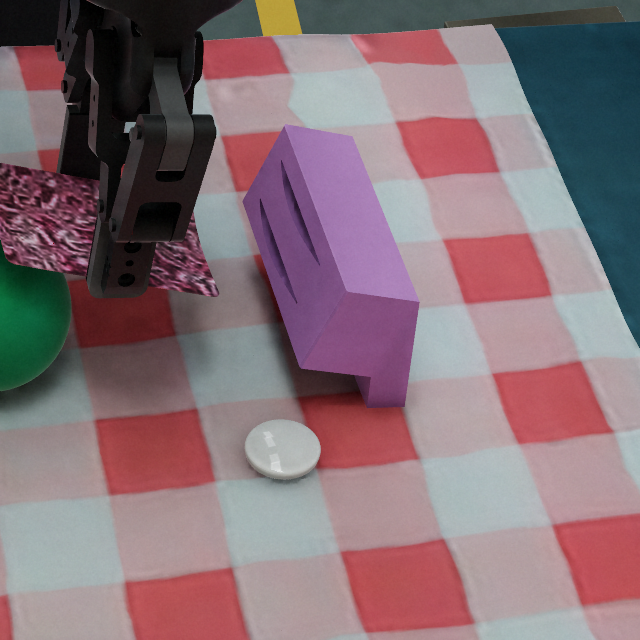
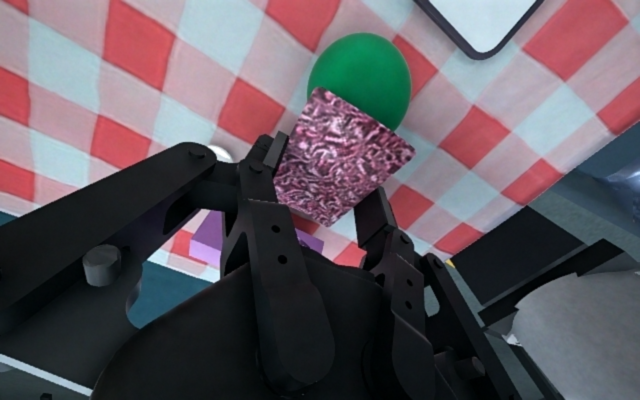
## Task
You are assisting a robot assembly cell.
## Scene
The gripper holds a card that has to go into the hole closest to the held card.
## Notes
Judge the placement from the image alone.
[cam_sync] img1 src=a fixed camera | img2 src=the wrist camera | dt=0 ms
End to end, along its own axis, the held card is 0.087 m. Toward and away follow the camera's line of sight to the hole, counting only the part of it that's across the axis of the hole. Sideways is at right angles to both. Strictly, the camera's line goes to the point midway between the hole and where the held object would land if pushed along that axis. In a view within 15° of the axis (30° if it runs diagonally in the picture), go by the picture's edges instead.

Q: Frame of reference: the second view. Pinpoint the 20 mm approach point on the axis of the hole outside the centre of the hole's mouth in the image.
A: [287, 219]
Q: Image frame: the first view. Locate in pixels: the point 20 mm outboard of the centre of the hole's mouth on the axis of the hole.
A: [230, 248]
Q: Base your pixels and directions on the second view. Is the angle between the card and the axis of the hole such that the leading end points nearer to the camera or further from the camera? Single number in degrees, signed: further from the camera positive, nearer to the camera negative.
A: 0
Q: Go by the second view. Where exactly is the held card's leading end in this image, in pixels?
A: [295, 210]
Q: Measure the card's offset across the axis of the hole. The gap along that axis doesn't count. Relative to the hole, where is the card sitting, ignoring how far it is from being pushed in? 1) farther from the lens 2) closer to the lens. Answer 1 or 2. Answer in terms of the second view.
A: 1
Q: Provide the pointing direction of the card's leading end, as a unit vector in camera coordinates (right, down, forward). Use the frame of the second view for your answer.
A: [-0.47, 0.51, 0.72]
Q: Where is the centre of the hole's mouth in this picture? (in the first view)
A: [275, 254]
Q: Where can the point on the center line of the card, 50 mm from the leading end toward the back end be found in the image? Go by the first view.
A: [85, 228]
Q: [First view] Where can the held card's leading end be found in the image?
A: [204, 249]
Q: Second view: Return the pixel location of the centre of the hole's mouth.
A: [279, 230]
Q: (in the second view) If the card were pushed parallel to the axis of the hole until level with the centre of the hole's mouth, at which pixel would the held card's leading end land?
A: [282, 227]
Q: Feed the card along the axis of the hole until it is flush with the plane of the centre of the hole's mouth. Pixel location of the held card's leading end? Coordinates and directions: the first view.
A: [270, 259]
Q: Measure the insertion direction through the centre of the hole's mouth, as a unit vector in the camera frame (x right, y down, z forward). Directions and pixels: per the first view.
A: [0.87, 0.12, 0.48]
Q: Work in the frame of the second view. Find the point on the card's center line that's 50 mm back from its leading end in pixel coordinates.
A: [330, 168]
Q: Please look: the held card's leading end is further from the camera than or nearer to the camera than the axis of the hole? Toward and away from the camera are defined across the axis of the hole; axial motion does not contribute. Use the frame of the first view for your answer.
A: further
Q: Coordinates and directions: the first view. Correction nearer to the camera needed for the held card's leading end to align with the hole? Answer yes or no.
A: yes
